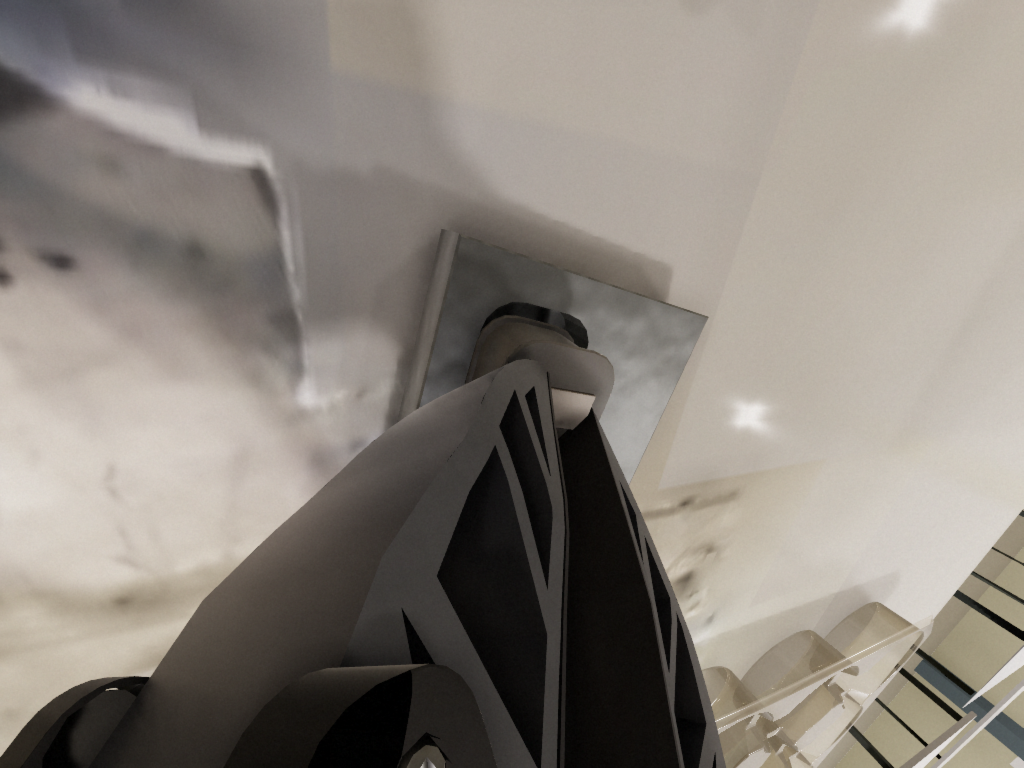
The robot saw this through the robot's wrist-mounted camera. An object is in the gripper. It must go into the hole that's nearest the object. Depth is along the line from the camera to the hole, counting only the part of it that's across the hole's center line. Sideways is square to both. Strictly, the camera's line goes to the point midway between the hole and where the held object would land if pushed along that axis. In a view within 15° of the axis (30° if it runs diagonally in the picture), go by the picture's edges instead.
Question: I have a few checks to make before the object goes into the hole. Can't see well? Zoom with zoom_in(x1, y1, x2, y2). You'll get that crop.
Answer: zoom_in(380, 200, 660, 480)
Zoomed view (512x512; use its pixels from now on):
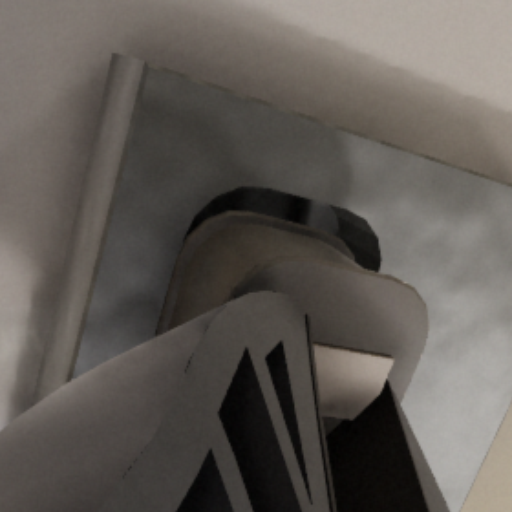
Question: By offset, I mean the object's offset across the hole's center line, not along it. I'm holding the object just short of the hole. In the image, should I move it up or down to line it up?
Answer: up
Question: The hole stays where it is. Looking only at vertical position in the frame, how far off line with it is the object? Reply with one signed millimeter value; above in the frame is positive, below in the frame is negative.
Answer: -2.2 mm
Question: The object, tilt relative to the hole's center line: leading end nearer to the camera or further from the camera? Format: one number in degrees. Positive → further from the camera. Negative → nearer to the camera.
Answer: 1.7
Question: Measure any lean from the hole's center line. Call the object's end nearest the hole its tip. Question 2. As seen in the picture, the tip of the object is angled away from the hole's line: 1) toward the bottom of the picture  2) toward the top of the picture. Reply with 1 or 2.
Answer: 2
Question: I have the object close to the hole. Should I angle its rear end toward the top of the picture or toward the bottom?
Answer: Top
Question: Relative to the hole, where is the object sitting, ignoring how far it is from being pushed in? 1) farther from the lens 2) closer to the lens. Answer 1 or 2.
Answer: 2
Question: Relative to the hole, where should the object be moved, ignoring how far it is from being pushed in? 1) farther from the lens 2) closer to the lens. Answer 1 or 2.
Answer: 1
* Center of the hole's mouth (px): (272, 305)
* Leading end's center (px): (256, 311)
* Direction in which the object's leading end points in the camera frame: [-0.32, -0.41, 0.86]
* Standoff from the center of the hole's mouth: 0.0012 m
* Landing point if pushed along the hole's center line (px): (253, 308)
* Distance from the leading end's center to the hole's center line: 0.0030 m
